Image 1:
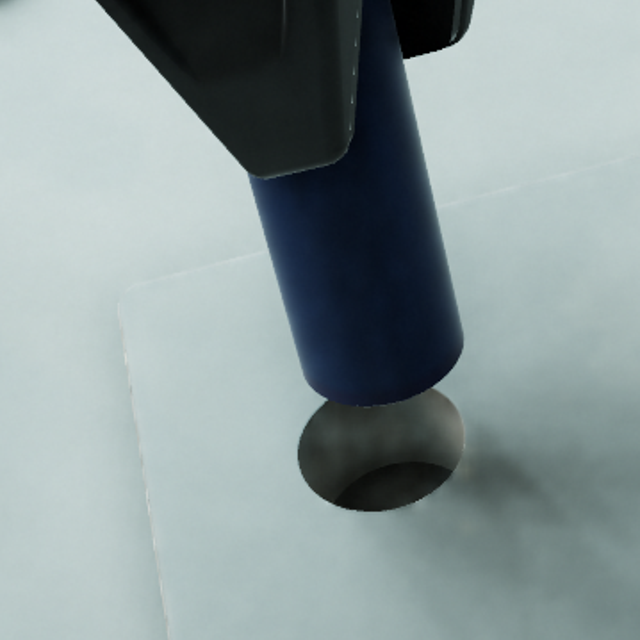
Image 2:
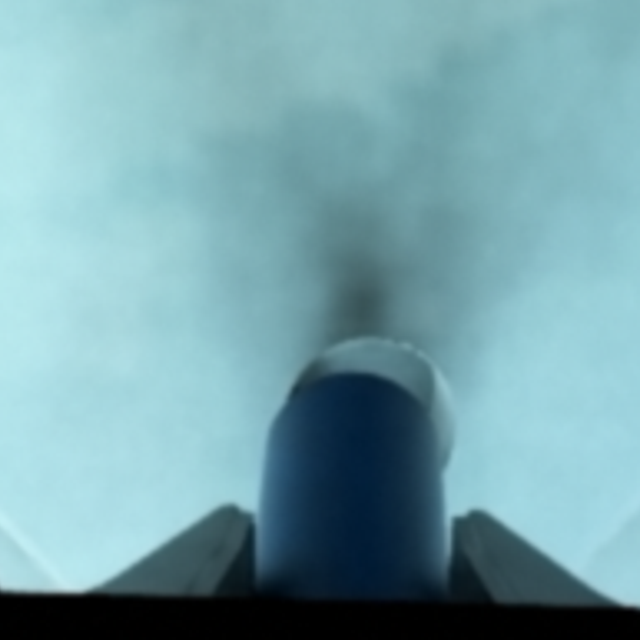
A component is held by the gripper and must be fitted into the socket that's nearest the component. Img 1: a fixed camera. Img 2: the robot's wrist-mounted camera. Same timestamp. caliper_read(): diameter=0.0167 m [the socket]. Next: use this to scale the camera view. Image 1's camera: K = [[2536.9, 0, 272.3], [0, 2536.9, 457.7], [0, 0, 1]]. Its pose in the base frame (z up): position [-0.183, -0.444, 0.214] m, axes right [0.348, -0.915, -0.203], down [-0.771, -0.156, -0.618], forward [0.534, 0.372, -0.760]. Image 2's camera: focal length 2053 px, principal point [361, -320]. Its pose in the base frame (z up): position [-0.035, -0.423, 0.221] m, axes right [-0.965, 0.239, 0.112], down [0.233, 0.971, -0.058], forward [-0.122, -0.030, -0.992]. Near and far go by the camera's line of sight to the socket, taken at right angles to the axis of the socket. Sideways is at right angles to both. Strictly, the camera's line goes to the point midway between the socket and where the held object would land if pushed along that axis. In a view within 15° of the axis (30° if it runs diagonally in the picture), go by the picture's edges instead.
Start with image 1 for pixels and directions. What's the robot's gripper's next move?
Swing the component's tail end 9° toward the viewer, pivoting on its leading end. Move the component 2.5 mm to the left and 1.4 mm toward the viewer. Then push it straight in.
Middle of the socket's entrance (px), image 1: [380, 443]
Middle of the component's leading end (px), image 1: [383, 354]
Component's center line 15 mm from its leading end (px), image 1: [352, 233]
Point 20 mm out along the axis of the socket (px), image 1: [344, 310]
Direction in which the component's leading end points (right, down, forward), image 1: [0.22, 0.72, 0.65]
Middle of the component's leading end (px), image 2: [352, 457]
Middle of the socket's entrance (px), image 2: [369, 427]
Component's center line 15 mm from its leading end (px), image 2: [351, 532]
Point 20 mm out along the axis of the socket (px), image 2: [395, 497]
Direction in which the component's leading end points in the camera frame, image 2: [0.00, -0.04, 1.00]
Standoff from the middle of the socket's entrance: 11.1 mm
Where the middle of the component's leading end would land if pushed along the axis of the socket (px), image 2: [340, 420]
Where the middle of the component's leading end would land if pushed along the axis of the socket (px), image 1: [402, 426]
